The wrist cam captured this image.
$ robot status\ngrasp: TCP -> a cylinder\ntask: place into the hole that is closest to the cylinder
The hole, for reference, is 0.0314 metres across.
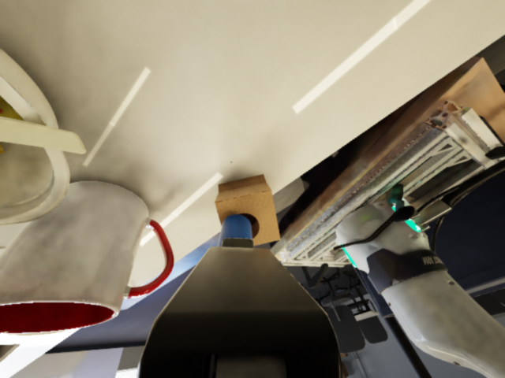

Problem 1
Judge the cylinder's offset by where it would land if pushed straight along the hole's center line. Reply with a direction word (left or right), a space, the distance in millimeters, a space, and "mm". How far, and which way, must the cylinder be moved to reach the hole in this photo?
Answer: right 7.8 mm
